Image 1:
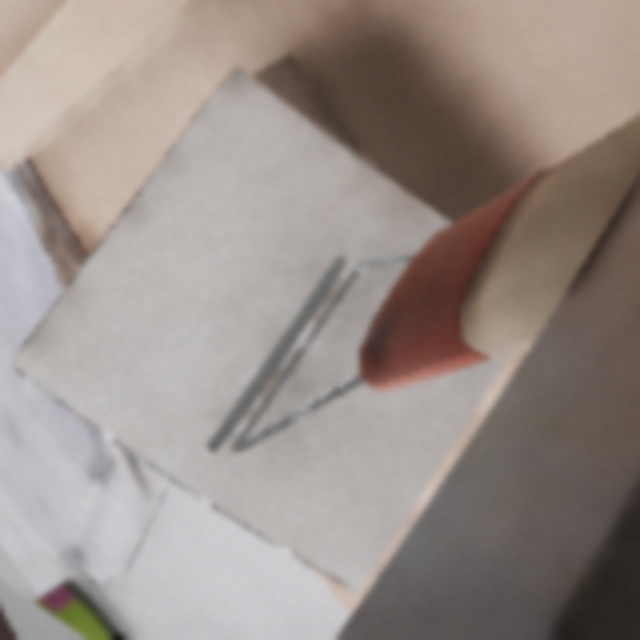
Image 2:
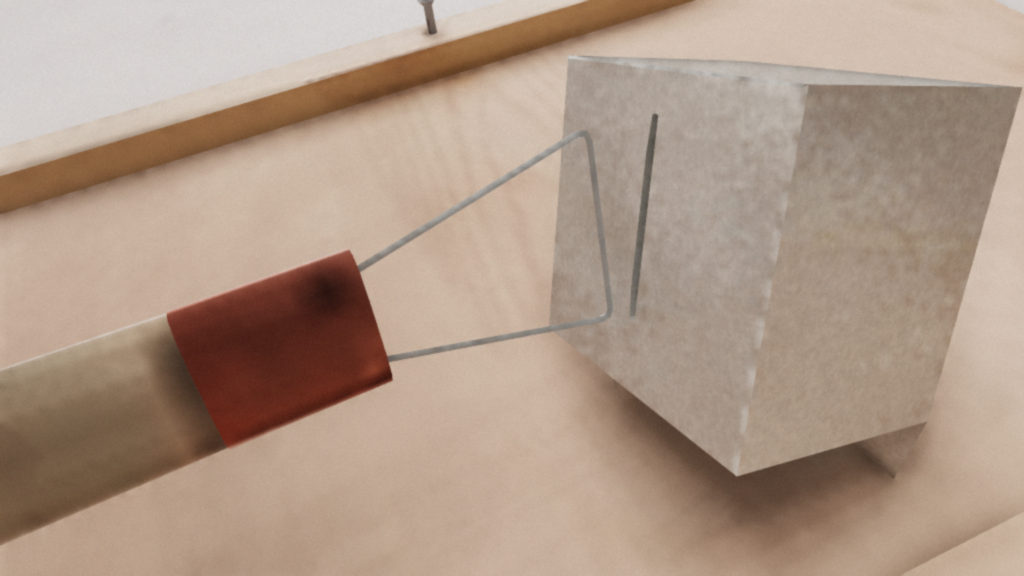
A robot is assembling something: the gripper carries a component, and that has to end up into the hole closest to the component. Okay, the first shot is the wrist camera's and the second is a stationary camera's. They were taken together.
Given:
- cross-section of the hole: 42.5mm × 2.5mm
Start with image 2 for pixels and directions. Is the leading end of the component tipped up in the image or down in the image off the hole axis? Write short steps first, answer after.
Leading end at [603, 228]
50 mm back along its center line: [362, 319]
If it were straight, that would be at [352, 250]
The difference has a component of 70.8 px down in the image
At about 5.81 px/mm, that's 70.8 / 5.81 = 12.2 mm
Its back end leans asin(12.2 / 50) = 14° that way, so its leading end points up in the image
Final answer: up
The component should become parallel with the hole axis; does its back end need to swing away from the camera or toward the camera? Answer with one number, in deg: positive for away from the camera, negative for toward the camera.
-6
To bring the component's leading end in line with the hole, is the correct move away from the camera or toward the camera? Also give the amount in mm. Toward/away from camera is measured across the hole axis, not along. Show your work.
Leading end at [603, 228], hole at [642, 221]
Gap along the axis ≈ 8.1 mm
Pushed straight in, it lands at [637, 225]
Its miss has a component of 4.6 px away from the camera
Scale that way ≈ 2.94 px/mm
Offset = 4.6 / 2.94 = 1.6 mm
Final answer: 1.6 mm toward
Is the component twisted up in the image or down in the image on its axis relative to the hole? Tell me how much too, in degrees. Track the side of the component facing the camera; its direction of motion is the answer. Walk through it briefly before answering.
Across its leading end, its midline runs from [592, 129] to [613, 313]
Matched to the hole, that would run from [589, 128] to [616, 315]
So it's rolled about 3° down in the image
Final answer: 3° down
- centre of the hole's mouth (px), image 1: [278, 354]
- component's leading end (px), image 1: [296, 356]
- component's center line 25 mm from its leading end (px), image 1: [350, 334]
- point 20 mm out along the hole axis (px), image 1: [298, 363]
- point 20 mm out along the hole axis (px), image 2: [554, 228]
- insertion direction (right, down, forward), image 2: [0.90, -0.11, 0.42]
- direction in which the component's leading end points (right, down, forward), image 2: [0.89, -0.35, 0.30]
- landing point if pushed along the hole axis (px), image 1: [288, 353]
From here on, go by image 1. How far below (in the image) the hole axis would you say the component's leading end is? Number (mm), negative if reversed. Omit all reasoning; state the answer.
-0.3
